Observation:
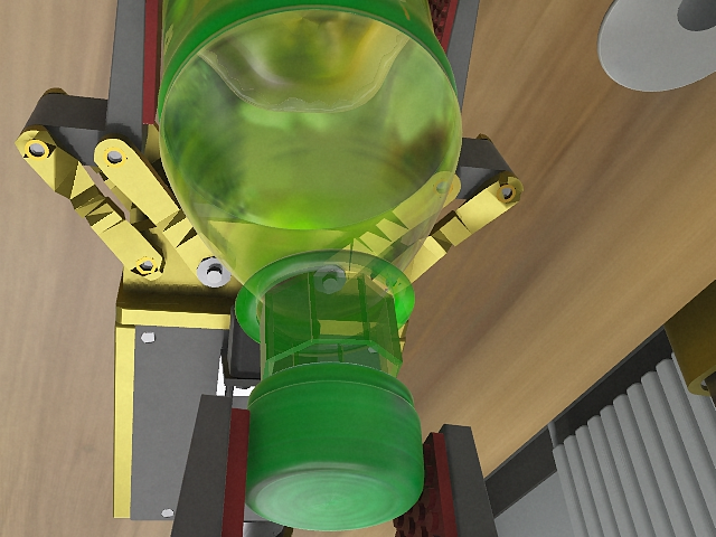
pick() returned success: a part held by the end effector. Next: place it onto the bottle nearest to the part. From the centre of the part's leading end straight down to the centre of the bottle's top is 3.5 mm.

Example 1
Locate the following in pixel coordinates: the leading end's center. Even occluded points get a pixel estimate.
(331, 404)
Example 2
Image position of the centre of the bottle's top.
(331, 376)
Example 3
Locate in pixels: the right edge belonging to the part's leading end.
(413, 403)
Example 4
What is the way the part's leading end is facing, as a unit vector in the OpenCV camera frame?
[-0.01, -0.78, 0.63]
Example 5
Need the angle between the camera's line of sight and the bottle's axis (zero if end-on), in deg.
60.1°
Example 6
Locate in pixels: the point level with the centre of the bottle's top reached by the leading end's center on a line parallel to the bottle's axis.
(329, 386)
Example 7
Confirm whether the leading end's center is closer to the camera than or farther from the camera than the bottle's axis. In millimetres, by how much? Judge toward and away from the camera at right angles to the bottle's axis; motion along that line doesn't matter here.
farther, 3.5 mm
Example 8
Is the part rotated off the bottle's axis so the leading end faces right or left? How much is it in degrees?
right, 4.4°
